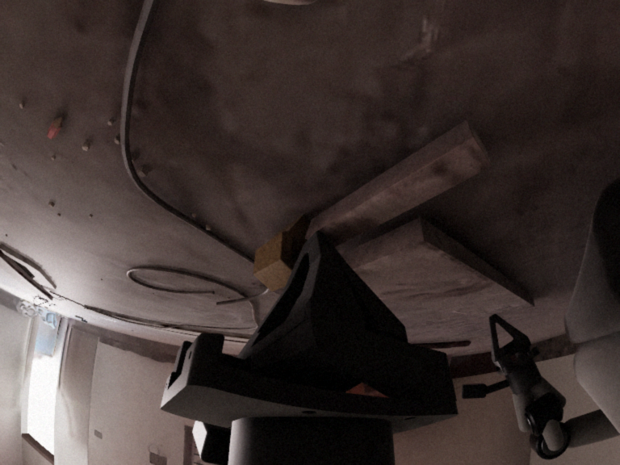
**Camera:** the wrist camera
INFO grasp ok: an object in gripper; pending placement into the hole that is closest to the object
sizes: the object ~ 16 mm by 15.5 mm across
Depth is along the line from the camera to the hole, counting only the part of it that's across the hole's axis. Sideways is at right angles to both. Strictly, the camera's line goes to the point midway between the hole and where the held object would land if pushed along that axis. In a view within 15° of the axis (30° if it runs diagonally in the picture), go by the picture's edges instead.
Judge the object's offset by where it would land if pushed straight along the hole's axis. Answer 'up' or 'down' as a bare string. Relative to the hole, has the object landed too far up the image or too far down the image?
up

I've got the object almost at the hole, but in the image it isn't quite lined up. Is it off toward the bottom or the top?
top

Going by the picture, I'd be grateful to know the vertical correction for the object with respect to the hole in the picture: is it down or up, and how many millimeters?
Down, 4.3 mm

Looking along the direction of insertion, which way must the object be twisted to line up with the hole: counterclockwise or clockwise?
counterclockwise

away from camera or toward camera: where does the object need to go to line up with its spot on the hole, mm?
toward camera, 5.7 mm

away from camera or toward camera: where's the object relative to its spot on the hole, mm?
away from camera, 5.7 mm

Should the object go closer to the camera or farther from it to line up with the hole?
Closer

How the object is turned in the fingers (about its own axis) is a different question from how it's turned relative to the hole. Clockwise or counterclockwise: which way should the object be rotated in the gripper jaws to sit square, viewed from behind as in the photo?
Counterclockwise

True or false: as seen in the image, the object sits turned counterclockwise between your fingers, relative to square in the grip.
False
